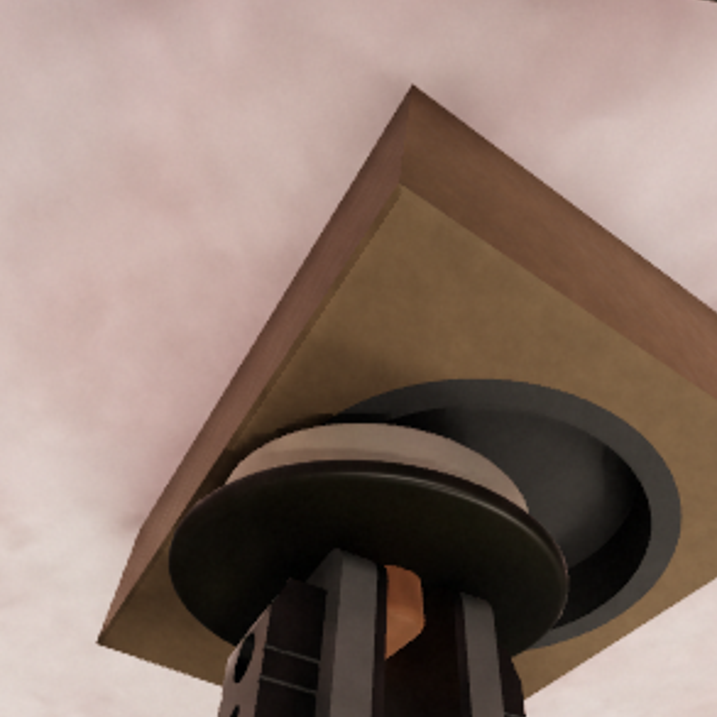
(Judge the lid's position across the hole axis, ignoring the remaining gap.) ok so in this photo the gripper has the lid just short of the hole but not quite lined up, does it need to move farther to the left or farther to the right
farther to the right
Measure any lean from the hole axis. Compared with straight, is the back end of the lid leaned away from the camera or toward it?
Away from the camera
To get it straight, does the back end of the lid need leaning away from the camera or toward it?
Toward the camera
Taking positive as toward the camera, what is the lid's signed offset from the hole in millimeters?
+7 mm
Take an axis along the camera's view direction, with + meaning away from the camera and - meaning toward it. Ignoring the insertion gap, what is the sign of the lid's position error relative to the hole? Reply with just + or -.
-
